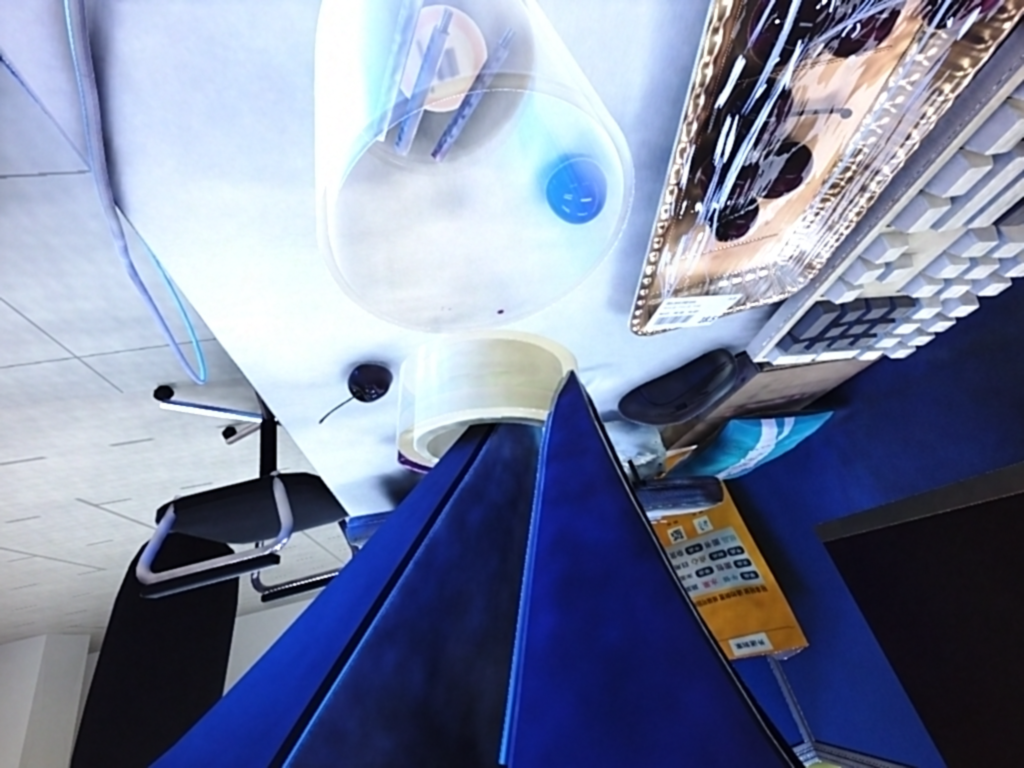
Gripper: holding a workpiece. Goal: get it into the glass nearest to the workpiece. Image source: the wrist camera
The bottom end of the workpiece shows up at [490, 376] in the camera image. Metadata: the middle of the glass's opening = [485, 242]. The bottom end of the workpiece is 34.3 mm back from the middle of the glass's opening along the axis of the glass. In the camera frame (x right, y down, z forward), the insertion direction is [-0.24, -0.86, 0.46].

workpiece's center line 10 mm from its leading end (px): [492, 416]
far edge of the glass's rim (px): [505, 323]
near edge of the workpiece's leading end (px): [472, 329]
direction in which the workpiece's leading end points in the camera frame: [-0.06, -0.90, 0.44]
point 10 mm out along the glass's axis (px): [494, 271]
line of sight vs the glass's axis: 45 deg
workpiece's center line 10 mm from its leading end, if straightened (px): [500, 414]
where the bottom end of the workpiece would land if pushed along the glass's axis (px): [462, 269]
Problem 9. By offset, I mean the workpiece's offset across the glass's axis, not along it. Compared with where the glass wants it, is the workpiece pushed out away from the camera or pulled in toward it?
Pushed out
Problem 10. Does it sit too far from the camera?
Yes.
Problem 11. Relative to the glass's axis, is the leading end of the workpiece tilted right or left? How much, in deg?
right, 11 deg
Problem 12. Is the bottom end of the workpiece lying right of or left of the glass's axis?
left
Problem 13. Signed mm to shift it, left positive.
-7.8 mm
